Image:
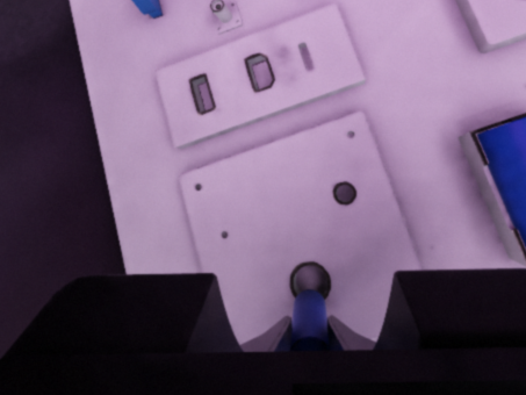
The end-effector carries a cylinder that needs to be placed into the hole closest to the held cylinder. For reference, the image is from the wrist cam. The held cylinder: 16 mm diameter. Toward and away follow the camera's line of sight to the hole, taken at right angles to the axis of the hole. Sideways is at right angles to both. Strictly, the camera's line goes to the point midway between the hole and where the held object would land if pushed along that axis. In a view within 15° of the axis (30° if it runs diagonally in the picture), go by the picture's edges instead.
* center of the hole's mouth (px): [310, 283]
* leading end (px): [309, 305]
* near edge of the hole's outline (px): [317, 267]
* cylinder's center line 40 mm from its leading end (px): [310, 347]
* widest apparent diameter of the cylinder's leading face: 34 px
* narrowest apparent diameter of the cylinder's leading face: 32 px
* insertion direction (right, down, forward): [0.14, 0.16, 0.98]
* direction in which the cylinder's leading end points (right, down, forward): [0.01, 0.10, 0.99]
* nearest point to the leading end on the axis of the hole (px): [309, 286]
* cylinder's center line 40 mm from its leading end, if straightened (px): [296, 340]
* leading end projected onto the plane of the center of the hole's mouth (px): [310, 302]
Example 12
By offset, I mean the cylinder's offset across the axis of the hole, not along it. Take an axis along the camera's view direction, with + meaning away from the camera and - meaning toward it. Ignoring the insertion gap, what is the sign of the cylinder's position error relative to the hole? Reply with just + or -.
+
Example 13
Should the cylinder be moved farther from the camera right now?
No
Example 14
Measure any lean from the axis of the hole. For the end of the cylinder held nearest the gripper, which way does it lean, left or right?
right
